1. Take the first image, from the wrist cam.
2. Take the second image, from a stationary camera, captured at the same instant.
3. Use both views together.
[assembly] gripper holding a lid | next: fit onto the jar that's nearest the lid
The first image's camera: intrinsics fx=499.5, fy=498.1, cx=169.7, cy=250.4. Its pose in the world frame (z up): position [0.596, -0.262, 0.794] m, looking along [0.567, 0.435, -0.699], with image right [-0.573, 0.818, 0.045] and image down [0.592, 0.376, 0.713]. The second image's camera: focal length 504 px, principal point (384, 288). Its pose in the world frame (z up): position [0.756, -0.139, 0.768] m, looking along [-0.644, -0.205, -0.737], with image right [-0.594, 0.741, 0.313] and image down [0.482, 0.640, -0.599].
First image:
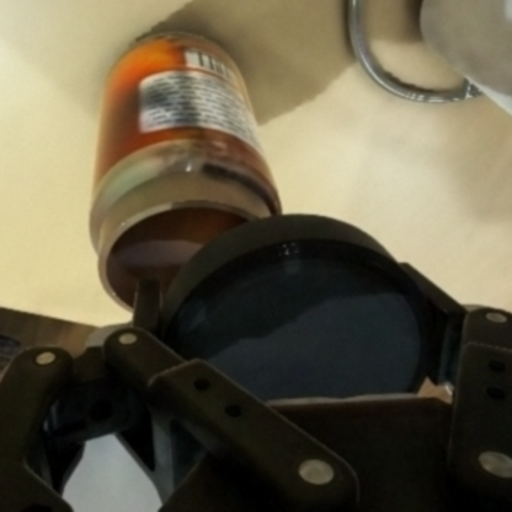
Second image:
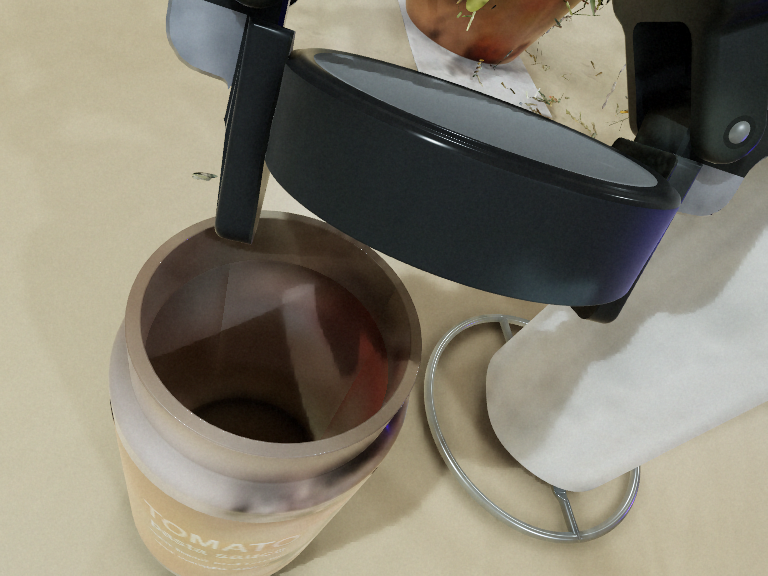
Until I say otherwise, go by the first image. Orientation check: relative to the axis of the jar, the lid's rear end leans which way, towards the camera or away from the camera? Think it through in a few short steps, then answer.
Leading end at (282, 329)
10 mm back along its center line: (290, 349)
If it were straight, that would be at (289, 358)
The difference has a component of 6.6 px towards the camera
At about 1.89 px/mm, that's 6.6 / 1.89 = 3.5 mm
Its rear end leans asin(3.5 / 10) = 20° that way, so its leading end points away from the camera
=> towards
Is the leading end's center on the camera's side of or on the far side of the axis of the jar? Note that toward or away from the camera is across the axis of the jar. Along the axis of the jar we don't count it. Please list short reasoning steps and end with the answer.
The first image: leading end at (282, 329), jar at (189, 270)
The second image: leading end at (449, 200), jar at (287, 313)
Let g be the gap along the axis, d the offset away from the first image's camera, and s the offset to the right in the first image
s ≈ 26.5 mm
In the first image it looks 20.1 mm out along the axis: 0.74 g + 0.66 d - 0.07 s = 20.1
In the second image it looks 30.7 mm out along the axis: 0.58 g - 0.79 d + 0.2 s = 30.7
Solving: g = 35.3 mm, d = -6.3 mm
=> camera's side
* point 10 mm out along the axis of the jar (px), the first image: (192, 292)
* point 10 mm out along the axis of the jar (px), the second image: (295, 287)
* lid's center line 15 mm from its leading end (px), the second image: (478, 126)
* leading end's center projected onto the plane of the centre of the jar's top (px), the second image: (392, 301)
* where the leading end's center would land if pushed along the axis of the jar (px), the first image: (262, 246)
